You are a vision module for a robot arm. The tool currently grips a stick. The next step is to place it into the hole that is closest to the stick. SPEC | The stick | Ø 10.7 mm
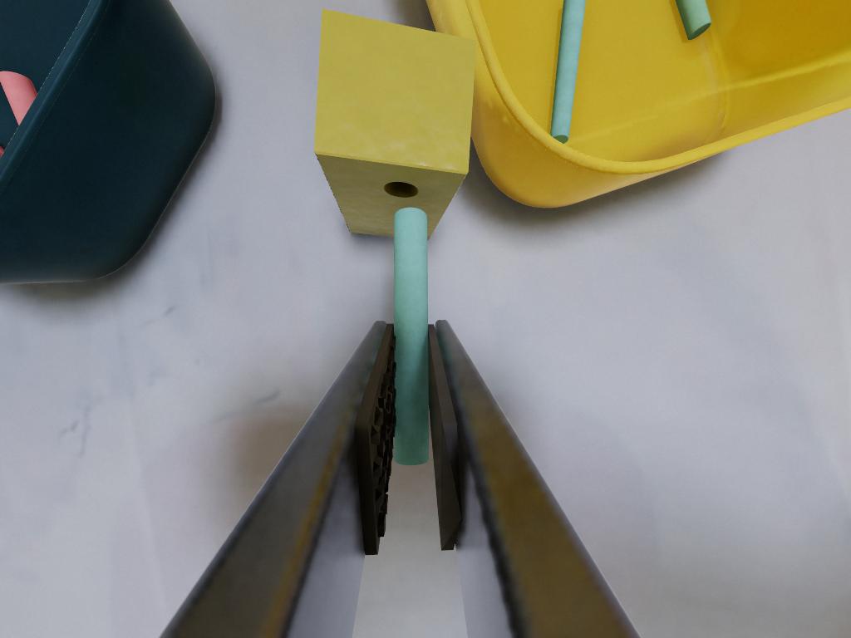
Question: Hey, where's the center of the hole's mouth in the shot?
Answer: (401, 190)
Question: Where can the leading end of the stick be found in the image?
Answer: (410, 216)
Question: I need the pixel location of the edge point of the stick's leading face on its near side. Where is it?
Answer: (411, 206)
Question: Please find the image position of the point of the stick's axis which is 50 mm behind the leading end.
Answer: (411, 373)
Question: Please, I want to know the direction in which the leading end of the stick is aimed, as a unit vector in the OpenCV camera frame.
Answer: [-0.02, -0.98, 0.21]
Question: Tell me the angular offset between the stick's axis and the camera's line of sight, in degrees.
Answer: 58°
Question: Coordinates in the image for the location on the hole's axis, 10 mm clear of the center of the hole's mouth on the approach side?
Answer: (399, 220)
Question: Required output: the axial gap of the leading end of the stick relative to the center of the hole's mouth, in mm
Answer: 9.0 mm
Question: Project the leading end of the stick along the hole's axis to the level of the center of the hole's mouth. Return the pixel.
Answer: (412, 188)
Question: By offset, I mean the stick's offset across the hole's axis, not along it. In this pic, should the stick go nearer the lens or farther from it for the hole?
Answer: Farther
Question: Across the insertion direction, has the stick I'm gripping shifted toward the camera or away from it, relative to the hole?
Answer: It has shifted toward the camera.
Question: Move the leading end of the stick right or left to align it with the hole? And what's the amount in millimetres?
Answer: left, 3.6 mm
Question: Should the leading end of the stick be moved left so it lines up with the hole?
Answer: yes
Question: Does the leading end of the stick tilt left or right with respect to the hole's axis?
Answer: left
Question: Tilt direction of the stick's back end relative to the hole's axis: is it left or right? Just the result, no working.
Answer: right
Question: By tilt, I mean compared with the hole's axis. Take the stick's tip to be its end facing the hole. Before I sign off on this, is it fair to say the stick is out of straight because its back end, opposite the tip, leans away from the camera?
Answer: No
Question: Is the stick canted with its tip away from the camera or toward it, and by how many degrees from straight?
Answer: Tip away from the camera, 13°
